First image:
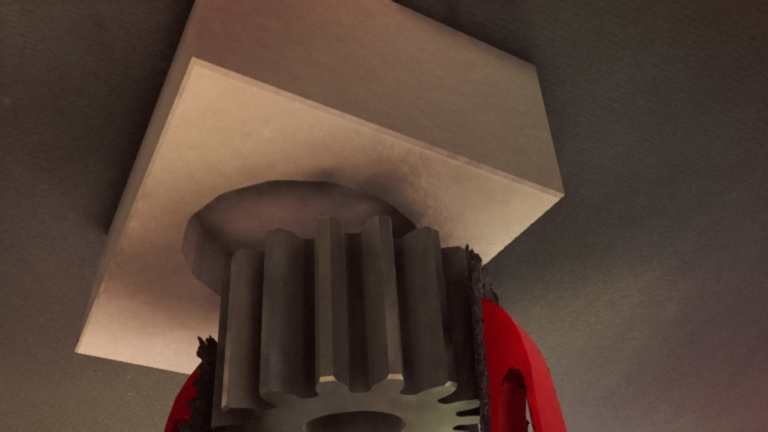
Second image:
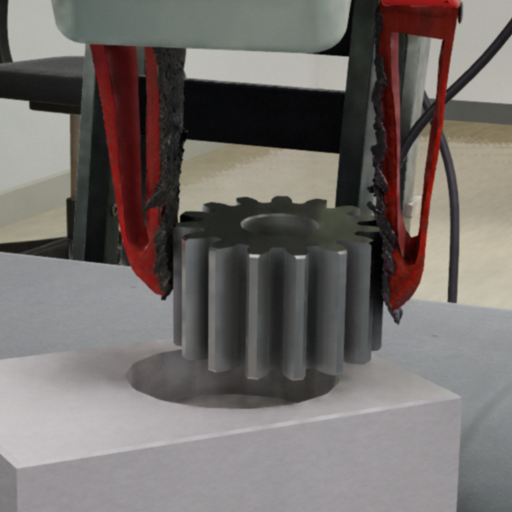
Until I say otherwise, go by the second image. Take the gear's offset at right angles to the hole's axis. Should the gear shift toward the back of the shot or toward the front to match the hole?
Toward the back

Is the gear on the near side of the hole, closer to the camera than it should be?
Yes

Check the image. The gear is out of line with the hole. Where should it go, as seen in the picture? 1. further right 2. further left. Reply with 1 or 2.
2

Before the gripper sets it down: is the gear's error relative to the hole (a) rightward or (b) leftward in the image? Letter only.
a

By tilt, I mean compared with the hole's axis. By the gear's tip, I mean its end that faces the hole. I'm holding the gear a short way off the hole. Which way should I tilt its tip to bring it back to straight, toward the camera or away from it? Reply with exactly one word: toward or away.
toward

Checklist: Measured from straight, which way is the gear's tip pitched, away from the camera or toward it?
The tip is pitched 5° away from the camera.
